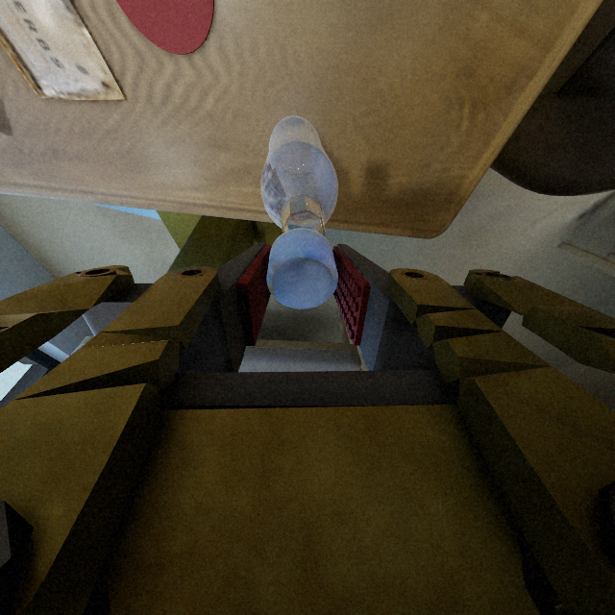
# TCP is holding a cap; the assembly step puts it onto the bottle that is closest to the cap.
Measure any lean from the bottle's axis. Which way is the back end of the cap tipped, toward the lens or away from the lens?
Toward the lens

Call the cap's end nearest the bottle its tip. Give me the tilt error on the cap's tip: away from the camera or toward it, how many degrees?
Away from the camera, 6°

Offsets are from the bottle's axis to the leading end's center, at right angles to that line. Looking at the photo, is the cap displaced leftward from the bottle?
Yes
